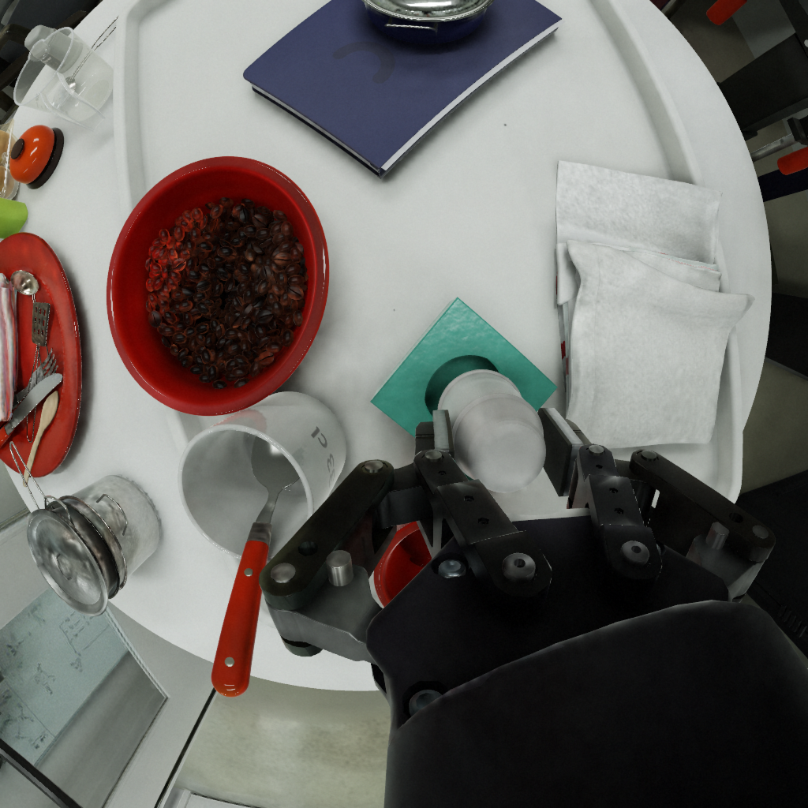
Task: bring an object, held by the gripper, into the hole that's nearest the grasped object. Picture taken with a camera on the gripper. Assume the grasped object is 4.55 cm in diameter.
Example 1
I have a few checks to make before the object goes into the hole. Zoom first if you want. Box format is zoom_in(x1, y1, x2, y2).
zoom_in(350, 280, 550, 480)
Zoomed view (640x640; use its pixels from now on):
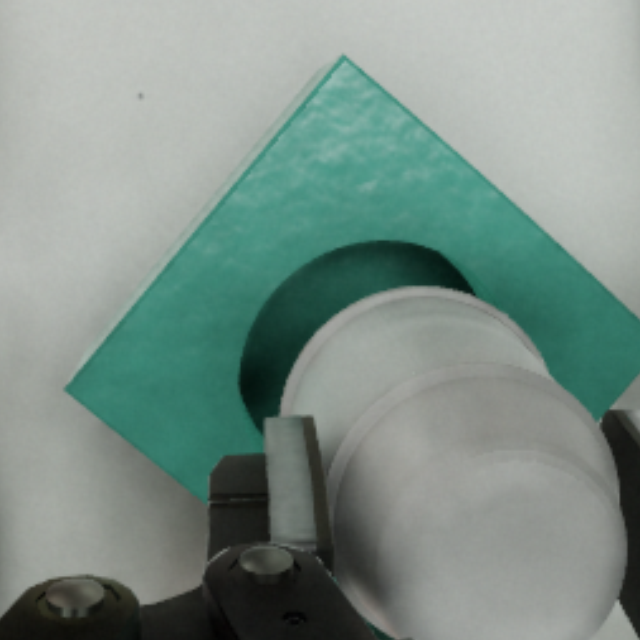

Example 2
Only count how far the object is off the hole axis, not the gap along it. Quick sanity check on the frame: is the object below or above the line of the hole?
Below

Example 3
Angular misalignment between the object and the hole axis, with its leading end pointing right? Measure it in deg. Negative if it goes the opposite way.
1

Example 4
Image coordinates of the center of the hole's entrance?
(382, 384)

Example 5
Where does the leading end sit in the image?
(418, 425)

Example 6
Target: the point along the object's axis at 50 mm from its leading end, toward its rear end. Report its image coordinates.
(475, 515)

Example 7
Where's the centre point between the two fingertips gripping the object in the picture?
(455, 477)

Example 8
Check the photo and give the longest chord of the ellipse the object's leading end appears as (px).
279 px

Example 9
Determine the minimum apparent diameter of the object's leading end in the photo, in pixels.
268 px

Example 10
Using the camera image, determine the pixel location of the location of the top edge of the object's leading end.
(423, 285)

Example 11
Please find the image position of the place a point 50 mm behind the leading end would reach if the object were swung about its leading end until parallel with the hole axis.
(481, 515)

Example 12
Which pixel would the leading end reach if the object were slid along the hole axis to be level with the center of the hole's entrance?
(400, 399)

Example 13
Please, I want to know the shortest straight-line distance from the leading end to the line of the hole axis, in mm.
4.1 mm
